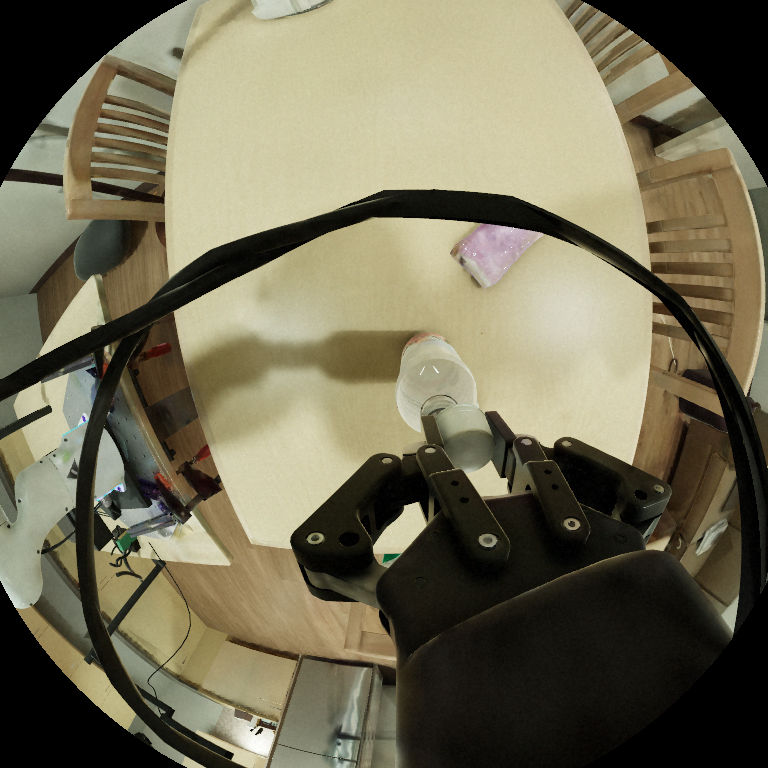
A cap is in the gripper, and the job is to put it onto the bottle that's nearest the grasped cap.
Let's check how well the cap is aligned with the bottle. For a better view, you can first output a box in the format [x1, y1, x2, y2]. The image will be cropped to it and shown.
[400, 380, 510, 490]
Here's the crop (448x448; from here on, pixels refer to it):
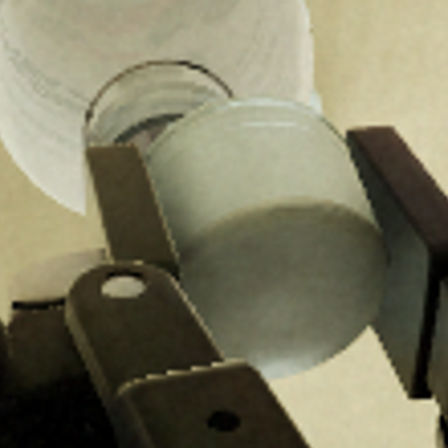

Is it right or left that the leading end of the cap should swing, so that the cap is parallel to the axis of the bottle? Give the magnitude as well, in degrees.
1° right

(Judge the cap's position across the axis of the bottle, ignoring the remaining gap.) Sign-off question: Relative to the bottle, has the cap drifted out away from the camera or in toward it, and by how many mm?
In toward the camera, 2.2 mm

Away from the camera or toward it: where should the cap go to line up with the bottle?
Away from it

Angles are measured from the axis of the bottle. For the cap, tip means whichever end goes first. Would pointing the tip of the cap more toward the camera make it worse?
Yes

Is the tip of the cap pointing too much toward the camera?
Yes
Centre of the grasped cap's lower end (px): (241, 189)
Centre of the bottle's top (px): (174, 190)
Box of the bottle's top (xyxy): [91, 112, 258, 264]
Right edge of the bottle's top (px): (256, 168)
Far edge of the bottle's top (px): (193, 261)
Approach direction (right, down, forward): [0.10, -0.29, 0.95]
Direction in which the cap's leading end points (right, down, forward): [0.01, -0.48, 0.88]
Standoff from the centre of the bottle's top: 9.8 mm
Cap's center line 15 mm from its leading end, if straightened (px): (256, 238)
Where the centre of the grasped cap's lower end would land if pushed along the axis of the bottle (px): (232, 161)
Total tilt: 13°
